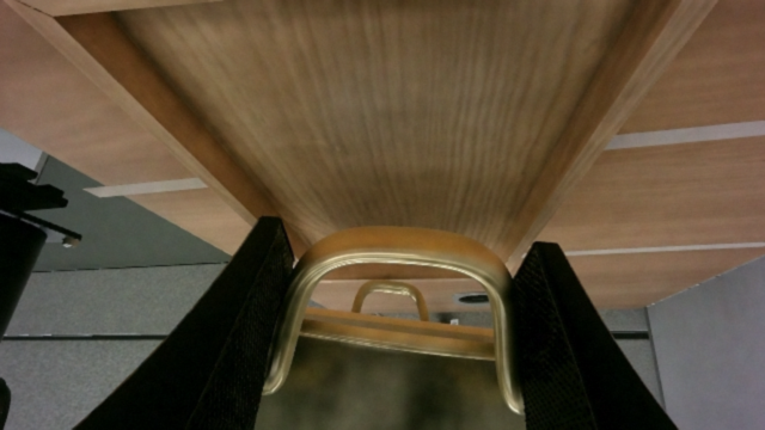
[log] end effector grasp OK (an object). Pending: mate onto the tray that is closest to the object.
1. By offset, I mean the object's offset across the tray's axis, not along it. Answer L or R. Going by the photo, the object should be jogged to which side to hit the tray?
L
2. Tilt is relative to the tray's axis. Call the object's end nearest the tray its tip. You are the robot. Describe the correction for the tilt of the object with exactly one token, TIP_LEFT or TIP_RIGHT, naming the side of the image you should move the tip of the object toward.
TIP_LEFT
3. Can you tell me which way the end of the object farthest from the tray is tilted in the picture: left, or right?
Left
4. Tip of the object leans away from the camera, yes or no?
No
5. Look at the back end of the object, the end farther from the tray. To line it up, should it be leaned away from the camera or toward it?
Toward it
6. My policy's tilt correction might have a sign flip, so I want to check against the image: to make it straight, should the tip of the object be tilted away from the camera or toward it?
The tip should be tilted away from the camera.
